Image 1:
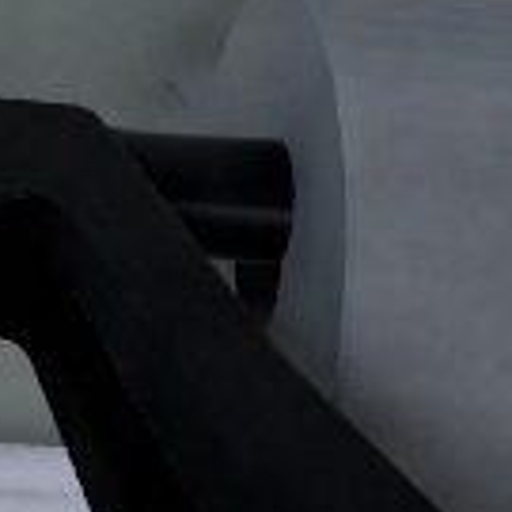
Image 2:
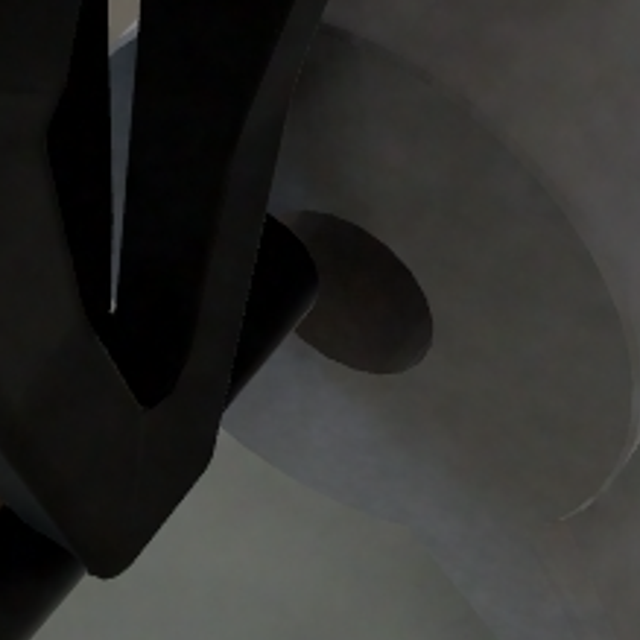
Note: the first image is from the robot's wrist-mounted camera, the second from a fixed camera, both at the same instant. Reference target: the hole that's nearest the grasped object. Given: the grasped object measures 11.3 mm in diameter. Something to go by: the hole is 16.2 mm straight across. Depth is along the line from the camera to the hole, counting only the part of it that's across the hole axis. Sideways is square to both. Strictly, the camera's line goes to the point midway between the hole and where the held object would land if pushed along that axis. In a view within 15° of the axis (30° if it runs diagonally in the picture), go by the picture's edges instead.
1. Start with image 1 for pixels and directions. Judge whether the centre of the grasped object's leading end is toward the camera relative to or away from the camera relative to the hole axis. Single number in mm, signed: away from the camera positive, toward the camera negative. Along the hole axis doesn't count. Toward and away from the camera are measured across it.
-6.2
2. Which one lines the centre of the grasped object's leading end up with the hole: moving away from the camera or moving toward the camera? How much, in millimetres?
6.2 mm away
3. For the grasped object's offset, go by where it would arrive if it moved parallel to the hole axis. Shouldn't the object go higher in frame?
No
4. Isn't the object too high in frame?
Yes
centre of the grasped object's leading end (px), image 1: (275, 200)
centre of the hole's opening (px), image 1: (257, 248)
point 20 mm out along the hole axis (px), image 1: (51, 231)
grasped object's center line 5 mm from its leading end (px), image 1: (223, 196)
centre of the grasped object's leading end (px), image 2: (257, 260)
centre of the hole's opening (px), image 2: (343, 294)
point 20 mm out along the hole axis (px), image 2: (208, 456)
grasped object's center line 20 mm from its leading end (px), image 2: (119, 417)
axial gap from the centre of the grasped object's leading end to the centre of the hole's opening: 0.3 mm
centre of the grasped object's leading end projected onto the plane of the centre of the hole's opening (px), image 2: (259, 258)
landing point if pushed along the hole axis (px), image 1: (278, 200)
